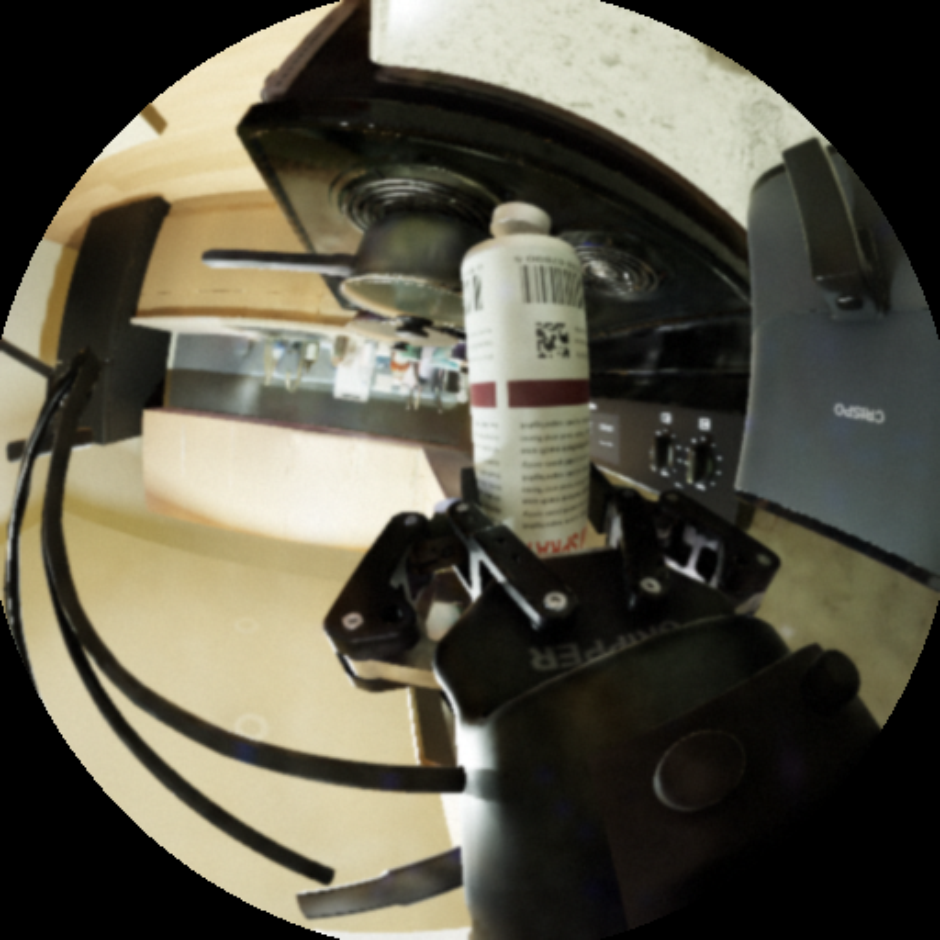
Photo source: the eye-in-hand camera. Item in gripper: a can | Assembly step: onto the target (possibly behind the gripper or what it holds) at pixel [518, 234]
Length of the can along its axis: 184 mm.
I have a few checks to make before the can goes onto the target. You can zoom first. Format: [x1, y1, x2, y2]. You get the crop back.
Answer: [400, 110, 750, 460]
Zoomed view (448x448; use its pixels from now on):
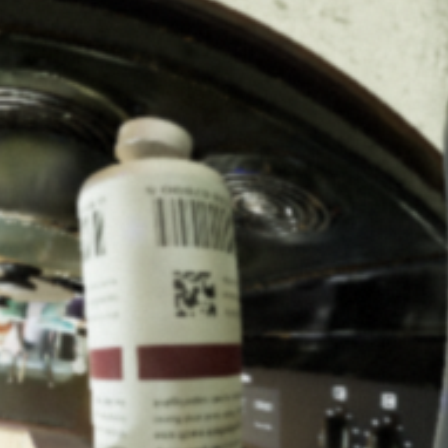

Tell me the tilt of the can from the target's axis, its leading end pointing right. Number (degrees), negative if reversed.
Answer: -14

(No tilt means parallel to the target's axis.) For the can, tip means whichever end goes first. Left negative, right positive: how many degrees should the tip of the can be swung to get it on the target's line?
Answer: 14°

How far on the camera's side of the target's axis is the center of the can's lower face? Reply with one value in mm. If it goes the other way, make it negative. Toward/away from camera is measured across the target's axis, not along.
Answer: -4.5

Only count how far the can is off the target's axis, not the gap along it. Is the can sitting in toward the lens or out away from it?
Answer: out

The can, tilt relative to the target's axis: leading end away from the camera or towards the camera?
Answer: towards

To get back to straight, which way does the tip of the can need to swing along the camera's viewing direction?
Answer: Away from the camera
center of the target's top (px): (151, 159)
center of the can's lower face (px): (152, 185)
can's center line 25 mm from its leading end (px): (158, 250)
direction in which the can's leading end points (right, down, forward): [-0.07, -0.97, -0.25]
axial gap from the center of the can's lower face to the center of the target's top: 8.5 mm
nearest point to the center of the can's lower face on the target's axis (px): (147, 178)
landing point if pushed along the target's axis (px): (156, 166)
